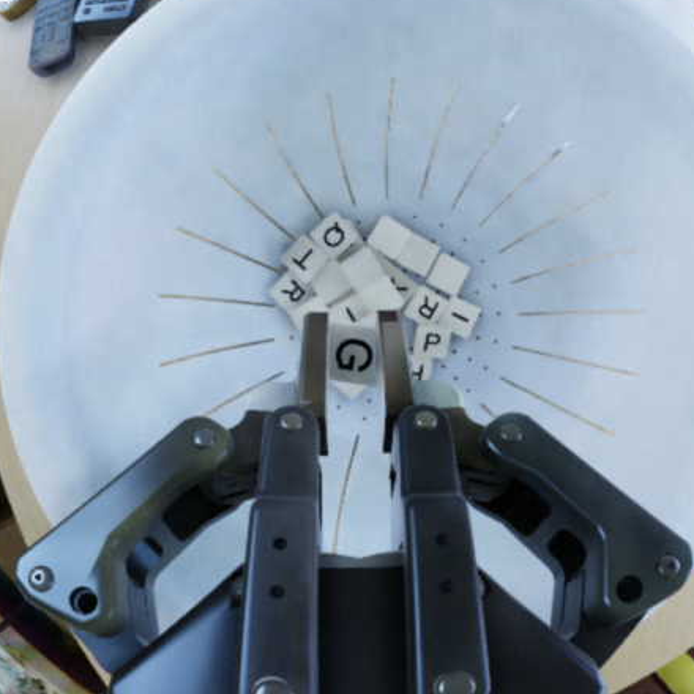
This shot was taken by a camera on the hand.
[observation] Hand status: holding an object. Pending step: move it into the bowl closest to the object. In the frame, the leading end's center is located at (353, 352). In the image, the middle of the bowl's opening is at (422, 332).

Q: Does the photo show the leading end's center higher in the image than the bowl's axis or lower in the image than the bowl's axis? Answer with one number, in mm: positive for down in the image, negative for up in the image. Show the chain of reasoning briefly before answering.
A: Leading end at (353, 352), bowl at (422, 332)
Gap along the axis ≈ 23.0 mm
Pushed straight in, it lands at (352, 343)
Its miss has a component of 9.7 px down in the image
Scale that way ≈ 2.61 px/mm
Offset = 9.7 / 2.61 = 3.7 mm
So: 3.7
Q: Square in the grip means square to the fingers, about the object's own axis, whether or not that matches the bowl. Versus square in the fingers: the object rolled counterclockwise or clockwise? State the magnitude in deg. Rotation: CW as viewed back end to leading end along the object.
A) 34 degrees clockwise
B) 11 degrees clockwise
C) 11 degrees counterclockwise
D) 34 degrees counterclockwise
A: B
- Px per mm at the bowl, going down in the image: 2.6
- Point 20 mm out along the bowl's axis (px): (432, 338)
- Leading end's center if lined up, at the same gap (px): (434, 339)
